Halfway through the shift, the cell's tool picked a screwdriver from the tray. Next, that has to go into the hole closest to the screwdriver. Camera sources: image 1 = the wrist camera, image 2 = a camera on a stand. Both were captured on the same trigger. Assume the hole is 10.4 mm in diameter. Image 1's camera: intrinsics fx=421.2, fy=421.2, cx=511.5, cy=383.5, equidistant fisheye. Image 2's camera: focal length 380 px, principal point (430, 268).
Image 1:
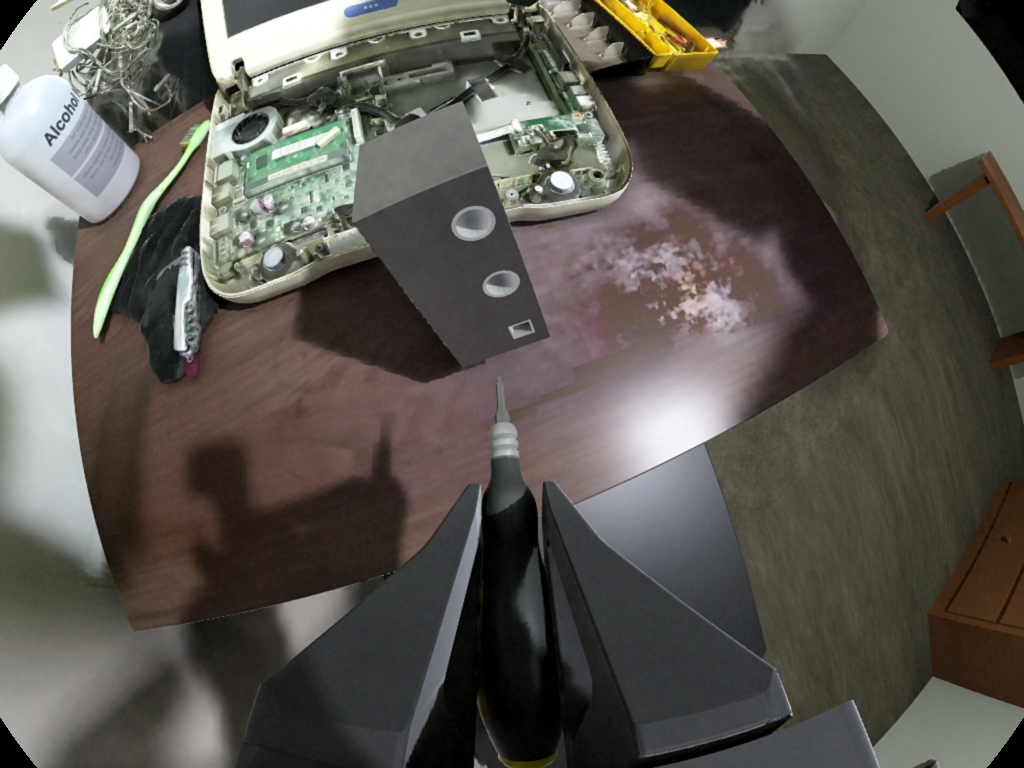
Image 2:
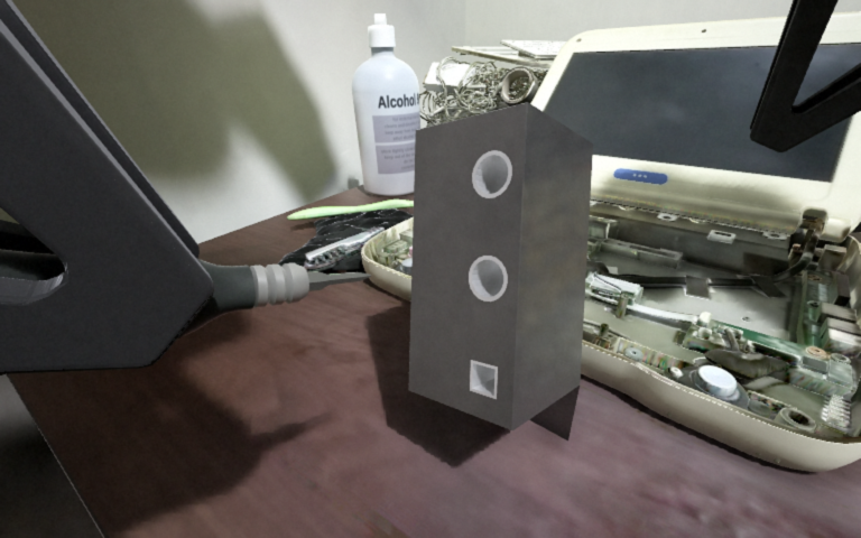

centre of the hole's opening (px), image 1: (501, 284)
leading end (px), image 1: (499, 376)
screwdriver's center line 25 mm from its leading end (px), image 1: (505, 461)
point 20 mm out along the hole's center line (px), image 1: (514, 330)
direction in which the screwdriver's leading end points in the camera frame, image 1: [-0.07, -0.91, 0.41]
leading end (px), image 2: (370, 275)
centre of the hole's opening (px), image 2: (487, 278)
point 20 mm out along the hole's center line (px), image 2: (440, 282)
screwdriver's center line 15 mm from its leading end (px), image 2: (303, 281)
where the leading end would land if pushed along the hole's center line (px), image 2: (464, 270)
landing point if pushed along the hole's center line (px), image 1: (477, 289)
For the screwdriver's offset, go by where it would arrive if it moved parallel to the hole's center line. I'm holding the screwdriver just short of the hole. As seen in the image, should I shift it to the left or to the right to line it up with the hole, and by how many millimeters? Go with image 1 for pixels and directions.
To the right, 8 mm
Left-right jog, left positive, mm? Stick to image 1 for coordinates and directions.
-8 mm
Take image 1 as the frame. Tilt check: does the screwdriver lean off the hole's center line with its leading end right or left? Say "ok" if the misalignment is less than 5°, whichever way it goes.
right
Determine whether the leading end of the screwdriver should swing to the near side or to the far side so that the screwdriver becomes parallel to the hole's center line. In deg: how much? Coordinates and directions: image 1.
4.7° to the far side
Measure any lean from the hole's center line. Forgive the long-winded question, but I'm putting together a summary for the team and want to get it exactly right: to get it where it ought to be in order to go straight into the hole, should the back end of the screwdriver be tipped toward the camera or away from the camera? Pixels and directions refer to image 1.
Toward
